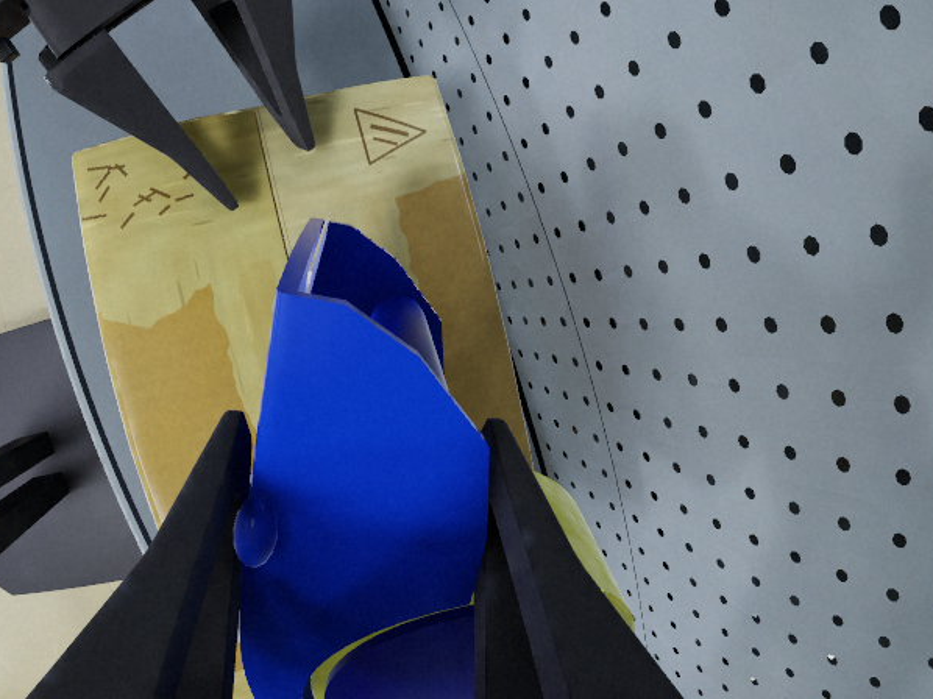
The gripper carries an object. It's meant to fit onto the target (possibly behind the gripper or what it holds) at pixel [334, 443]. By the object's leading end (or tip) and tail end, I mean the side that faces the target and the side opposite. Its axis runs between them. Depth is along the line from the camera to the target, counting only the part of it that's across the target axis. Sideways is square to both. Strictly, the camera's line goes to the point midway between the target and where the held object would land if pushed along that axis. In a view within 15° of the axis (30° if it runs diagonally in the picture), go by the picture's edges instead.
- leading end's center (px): (348, 479)
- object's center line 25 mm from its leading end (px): (346, 536)
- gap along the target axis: 36.7 mm
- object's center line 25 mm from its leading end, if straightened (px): (361, 508)
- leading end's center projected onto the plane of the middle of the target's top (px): (335, 448)
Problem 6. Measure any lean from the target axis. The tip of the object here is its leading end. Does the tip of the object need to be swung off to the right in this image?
No.
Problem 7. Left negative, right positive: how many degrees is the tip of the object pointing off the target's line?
15°
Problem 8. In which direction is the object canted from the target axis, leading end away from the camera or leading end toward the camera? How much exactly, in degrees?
16 deg toward
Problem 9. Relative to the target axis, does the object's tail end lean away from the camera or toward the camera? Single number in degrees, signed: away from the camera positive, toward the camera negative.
16
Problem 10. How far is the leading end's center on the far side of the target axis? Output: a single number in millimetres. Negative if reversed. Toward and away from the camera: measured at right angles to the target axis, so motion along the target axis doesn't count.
1.8
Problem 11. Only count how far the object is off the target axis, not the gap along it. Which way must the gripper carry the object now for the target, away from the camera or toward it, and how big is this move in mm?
Toward the camera, 1.8 mm.
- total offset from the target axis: 1.8 mm
